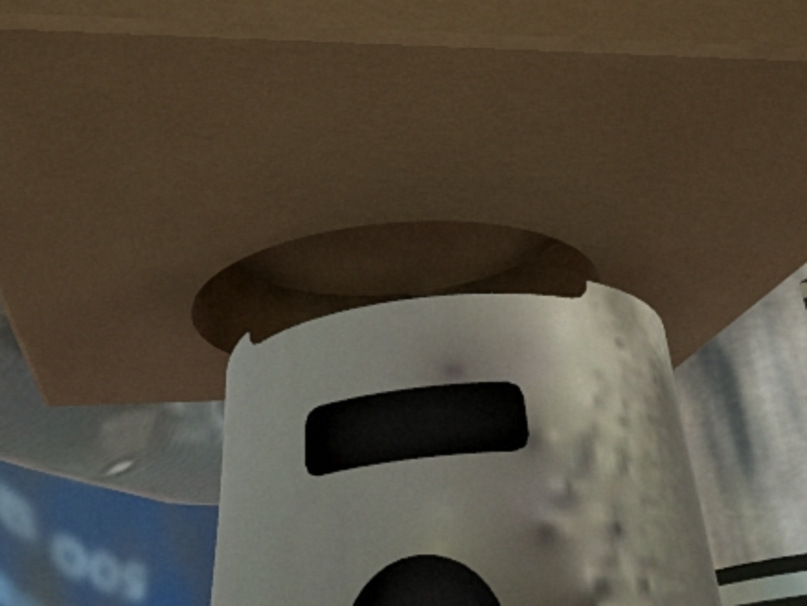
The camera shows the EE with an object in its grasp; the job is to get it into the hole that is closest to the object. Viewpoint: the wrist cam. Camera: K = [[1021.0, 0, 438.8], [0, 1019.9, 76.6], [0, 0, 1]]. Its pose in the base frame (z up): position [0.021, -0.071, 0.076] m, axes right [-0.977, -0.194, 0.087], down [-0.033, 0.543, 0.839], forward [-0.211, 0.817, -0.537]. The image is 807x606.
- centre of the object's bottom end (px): (447, 357)
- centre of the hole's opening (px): (399, 310)
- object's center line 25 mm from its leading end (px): (462, 570)
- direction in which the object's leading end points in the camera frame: [-0.06, -0.84, 0.54]
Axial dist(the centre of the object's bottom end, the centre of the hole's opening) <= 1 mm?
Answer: no
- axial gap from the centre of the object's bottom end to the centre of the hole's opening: 9.5 mm
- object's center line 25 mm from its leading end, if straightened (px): (467, 570)
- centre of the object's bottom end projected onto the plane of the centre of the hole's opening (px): (441, 287)
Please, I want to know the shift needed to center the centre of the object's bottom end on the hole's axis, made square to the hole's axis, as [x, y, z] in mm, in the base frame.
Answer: [4.2, 8.5, 0.0]
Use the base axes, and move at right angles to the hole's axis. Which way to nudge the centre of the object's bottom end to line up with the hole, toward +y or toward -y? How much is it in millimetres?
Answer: +y, 8.5 mm
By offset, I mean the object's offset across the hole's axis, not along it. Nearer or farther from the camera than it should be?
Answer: nearer
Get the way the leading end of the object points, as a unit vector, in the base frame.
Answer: [-0.03, 0.00, -1.00]
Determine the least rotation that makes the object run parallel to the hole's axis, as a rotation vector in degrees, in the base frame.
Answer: [0, -1, 0]
